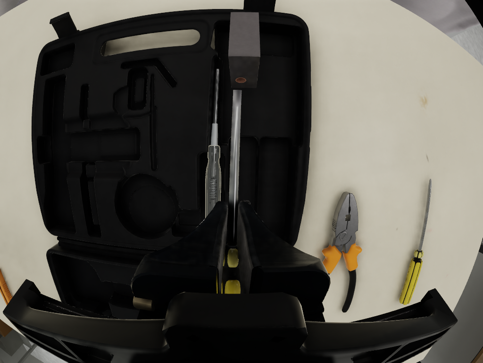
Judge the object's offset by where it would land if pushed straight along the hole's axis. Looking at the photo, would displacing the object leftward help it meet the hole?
No
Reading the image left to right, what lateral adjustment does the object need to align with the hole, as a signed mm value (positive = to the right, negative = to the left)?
+1.9 mm
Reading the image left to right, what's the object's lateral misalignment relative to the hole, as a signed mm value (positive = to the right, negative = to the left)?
-1.9 mm
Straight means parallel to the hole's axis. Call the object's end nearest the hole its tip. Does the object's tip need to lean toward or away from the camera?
It needs to lean away from the camera.
